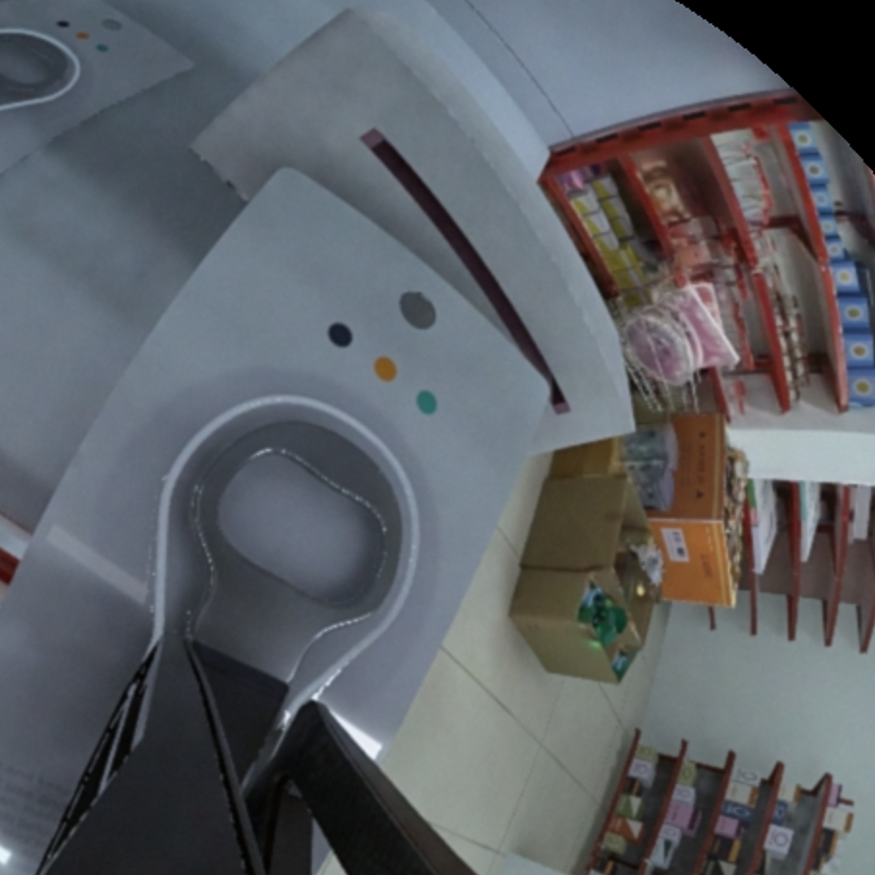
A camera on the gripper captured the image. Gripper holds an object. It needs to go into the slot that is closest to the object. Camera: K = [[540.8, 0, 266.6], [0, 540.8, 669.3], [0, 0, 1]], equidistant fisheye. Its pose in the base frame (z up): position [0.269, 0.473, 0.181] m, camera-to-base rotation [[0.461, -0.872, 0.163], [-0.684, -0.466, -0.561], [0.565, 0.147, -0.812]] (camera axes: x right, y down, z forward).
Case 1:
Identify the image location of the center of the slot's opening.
(485,280)
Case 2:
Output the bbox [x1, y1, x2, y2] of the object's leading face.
[285, 165, 551, 386]
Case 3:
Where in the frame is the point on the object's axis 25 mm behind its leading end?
(389,361)
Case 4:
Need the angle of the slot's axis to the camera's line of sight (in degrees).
24.9
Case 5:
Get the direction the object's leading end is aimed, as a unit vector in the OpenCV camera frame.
[0.45, -0.89, -0.05]
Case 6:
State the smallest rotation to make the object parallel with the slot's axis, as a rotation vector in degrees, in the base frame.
[-2, 21, -8]
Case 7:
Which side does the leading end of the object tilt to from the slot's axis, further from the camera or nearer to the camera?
Nearer
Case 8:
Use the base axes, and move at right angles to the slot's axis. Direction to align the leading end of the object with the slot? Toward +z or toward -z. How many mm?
4 mm +z
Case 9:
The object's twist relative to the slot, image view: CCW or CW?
CCW
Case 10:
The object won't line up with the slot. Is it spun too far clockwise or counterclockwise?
It's spun 11.4° too far counterclockwise.
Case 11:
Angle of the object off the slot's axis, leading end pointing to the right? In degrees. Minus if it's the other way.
+9.3
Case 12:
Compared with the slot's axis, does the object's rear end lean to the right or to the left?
Left
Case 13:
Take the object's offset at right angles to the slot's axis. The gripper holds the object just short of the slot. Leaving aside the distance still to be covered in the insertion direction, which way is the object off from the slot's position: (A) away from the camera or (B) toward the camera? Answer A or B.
B
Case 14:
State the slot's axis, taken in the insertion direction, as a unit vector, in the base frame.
[0.98, 0.00, -0.20]
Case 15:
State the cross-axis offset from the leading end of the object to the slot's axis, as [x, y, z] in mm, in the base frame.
[0.8, -10.2, 4.0]
